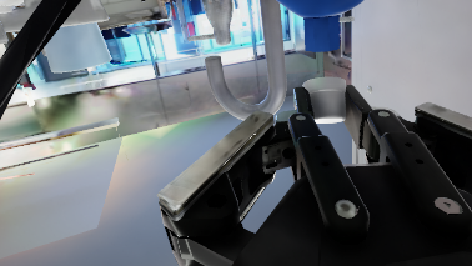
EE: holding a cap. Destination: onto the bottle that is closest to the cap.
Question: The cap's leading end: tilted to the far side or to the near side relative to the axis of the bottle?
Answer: Far side

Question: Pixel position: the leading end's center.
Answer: (323, 83)

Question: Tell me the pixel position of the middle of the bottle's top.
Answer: (322, 48)

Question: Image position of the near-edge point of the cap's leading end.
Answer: (322, 76)

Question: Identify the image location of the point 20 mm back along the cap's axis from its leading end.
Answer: (326, 116)

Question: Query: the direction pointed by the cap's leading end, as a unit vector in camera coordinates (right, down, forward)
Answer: [-0.02, -0.96, 0.27]

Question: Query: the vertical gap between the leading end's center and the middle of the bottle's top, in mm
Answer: 21.6 mm

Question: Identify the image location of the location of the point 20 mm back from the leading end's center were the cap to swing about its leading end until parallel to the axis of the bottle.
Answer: (324, 113)

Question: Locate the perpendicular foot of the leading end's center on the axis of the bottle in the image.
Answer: (323, 83)

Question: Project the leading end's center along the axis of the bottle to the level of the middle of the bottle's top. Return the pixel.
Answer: (322, 48)

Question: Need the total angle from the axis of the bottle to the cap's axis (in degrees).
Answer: 36°
